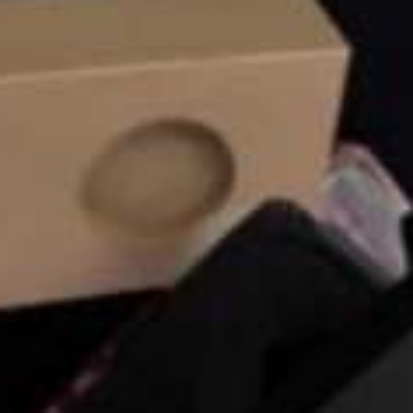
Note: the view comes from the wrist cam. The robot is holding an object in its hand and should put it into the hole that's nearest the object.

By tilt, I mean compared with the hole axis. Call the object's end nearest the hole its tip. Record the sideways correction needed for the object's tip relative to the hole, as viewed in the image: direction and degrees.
Left, 7°
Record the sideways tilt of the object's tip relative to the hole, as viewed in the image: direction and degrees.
Right, 7°
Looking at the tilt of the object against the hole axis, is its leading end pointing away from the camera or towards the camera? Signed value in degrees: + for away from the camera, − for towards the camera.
10
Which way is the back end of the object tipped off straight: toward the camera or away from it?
The back end is tipped toward the camera.
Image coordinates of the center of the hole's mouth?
[158, 186]
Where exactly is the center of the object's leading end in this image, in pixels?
[251, 272]
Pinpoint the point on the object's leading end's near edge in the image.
[225, 206]
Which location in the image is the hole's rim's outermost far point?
[182, 239]
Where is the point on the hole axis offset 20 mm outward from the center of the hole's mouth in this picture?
[191, 265]
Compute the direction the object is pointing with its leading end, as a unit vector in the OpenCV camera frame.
[-0.18, -0.55, 0.81]
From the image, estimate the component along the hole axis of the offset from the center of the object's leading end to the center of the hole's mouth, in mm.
26 mm
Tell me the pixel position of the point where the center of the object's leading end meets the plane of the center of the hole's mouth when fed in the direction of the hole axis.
[202, 167]
